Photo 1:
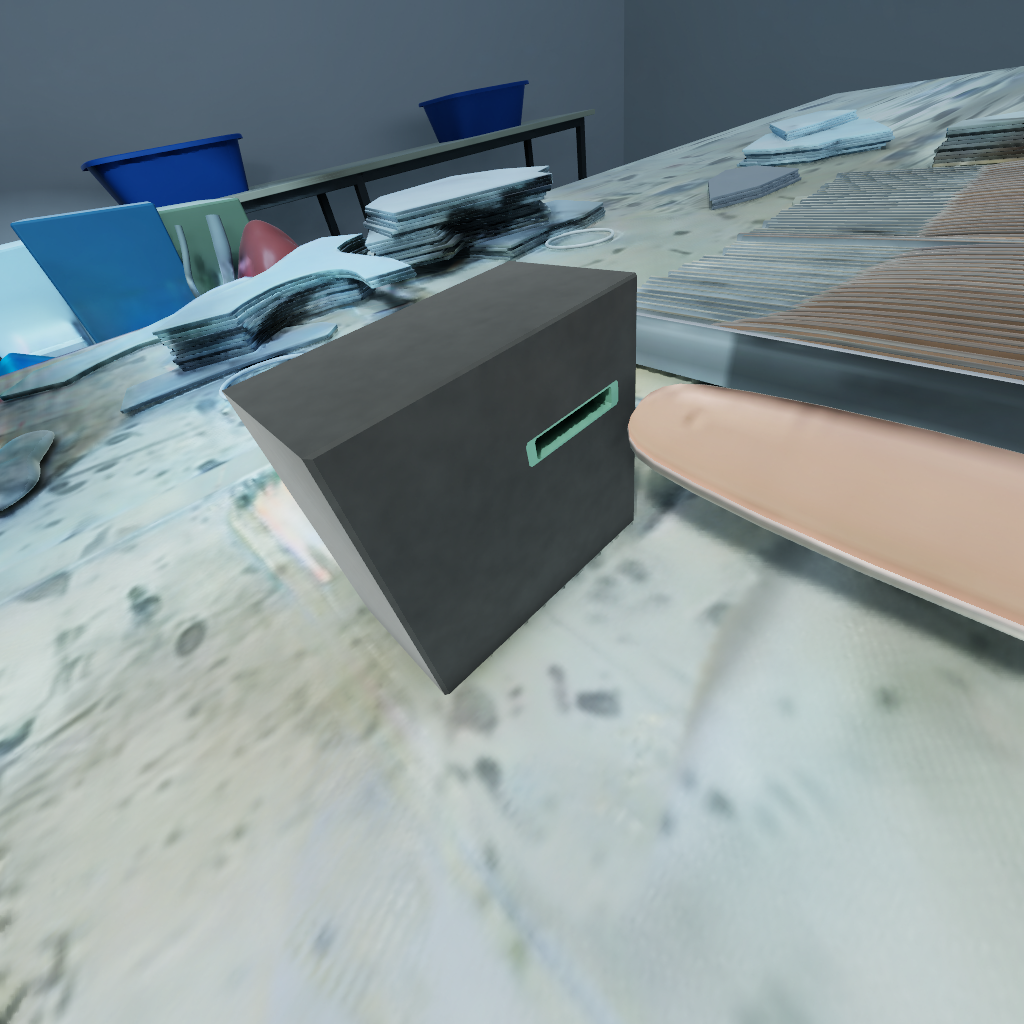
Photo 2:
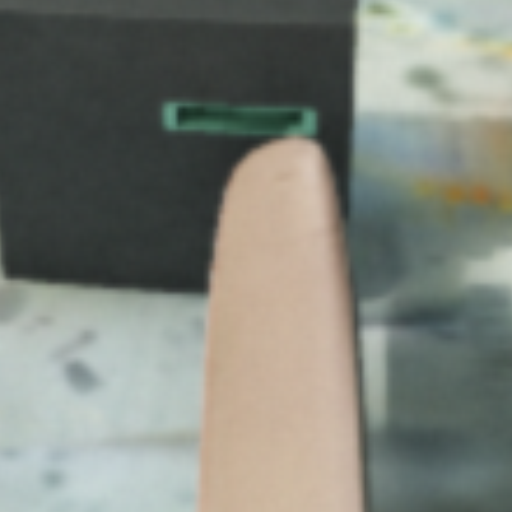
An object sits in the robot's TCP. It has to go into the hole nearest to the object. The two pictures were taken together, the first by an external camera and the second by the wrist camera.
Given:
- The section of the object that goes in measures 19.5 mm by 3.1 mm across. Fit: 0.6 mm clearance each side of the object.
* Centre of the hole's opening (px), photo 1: x=575, y=421
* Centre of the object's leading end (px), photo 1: x=637, y=413
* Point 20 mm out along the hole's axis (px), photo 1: x=676, y=458
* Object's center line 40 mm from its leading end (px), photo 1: x=917, y=505
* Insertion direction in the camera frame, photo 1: [-0.68, -0.41, 0.61]
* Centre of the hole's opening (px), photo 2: x=240, y=119
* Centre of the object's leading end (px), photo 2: x=279, y=148
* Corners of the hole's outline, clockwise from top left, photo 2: x=176, y=106, x=303, y=111, x=303, y=133, x=177, y=127
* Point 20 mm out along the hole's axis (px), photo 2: x=227, y=195
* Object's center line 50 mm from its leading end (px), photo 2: x=283, y=393
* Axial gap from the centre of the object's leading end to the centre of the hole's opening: 8.1 mm
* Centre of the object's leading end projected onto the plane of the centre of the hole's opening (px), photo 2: x=282, y=119
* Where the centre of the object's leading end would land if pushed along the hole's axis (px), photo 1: x=600, y=401
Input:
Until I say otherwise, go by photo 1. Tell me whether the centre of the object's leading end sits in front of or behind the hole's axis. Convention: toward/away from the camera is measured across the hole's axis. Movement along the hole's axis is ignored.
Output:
Behind
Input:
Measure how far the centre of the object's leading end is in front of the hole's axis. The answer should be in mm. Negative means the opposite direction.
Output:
-5.1
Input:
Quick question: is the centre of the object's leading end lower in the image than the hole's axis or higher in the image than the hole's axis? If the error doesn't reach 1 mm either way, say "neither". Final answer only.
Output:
Higher
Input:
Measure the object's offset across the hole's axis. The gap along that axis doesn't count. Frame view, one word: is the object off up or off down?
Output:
up
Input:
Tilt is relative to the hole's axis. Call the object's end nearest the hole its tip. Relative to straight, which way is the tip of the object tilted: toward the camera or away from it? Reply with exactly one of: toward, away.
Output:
toward
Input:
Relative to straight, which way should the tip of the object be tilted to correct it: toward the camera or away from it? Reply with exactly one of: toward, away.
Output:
away
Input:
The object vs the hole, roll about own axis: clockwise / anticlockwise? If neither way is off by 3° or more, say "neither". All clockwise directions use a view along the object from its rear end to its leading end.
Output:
Anticlockwise
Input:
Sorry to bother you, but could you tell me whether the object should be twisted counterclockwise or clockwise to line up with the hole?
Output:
Clockwise
